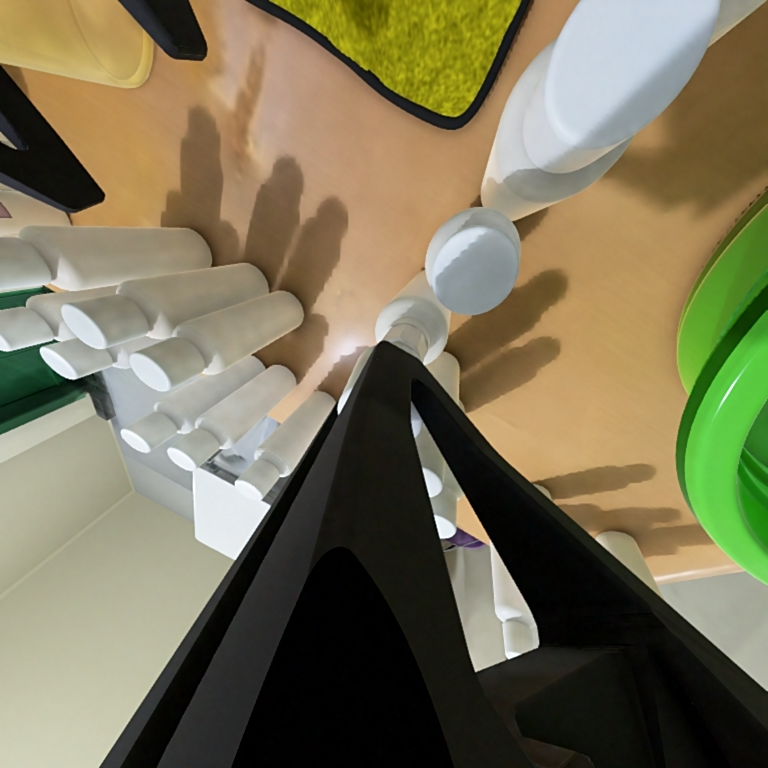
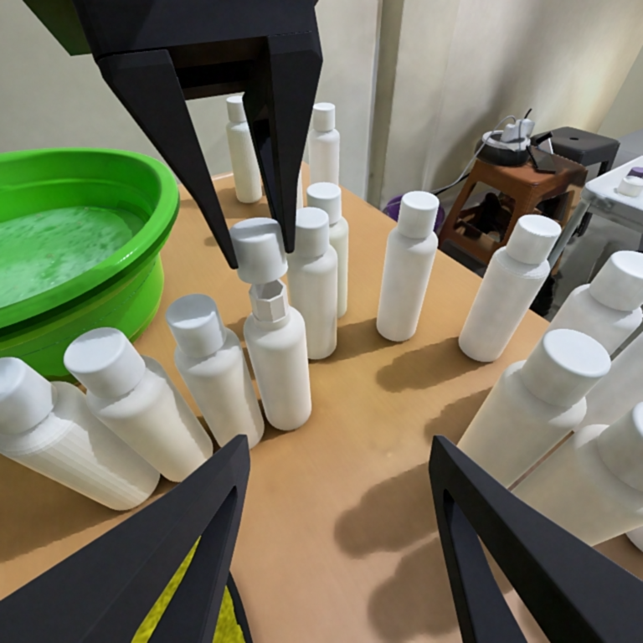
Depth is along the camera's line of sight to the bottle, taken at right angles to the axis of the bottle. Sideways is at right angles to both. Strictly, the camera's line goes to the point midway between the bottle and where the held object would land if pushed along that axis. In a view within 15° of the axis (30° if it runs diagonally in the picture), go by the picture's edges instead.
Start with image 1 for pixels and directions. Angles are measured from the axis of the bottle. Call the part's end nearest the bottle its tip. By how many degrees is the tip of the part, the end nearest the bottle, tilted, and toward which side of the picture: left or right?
7.1° to the left
